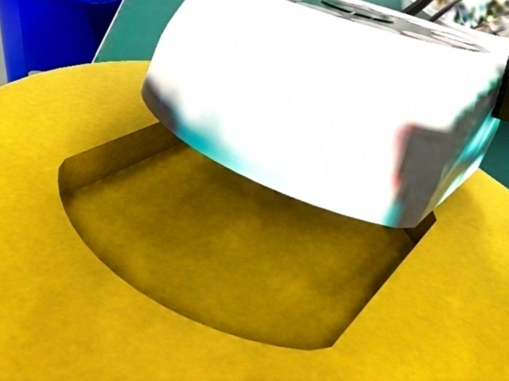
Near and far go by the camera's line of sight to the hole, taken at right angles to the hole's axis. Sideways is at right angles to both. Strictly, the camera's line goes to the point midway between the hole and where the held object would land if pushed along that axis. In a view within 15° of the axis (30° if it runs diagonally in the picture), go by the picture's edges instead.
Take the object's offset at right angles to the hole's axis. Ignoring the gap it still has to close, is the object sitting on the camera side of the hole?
No
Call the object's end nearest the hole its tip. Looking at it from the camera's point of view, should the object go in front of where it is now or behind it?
front
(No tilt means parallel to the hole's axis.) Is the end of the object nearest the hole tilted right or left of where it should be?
left
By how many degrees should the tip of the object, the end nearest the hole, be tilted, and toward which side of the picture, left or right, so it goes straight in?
3° to the right
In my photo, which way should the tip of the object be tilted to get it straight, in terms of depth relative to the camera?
Away from the camera
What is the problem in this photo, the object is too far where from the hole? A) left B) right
B
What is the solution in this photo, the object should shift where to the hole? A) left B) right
A
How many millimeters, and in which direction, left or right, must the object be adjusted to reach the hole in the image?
9 mm, left
